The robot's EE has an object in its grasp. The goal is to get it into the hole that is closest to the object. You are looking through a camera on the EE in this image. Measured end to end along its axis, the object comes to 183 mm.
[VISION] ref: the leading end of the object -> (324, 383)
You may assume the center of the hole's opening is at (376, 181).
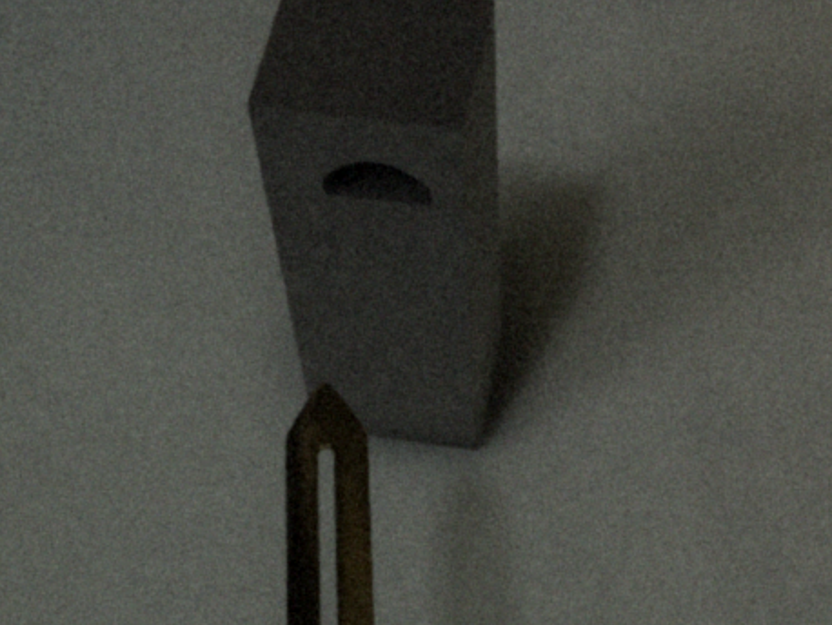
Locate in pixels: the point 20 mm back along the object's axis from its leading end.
(327, 530)

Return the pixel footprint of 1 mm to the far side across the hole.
4.9

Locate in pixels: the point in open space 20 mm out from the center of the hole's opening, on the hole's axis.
(342, 306)

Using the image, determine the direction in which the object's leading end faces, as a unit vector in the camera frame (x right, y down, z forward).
[-0.05, -0.89, 0.46]

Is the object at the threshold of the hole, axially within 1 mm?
no

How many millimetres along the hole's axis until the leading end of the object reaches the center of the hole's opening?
31.3 mm

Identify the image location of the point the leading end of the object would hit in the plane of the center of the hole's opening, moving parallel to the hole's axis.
(377, 182)

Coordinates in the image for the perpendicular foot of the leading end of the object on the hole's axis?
(322, 382)

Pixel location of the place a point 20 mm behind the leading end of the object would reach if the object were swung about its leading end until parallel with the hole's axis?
(286, 527)

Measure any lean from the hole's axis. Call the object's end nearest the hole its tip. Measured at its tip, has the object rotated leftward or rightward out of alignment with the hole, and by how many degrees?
Leftward, 13°
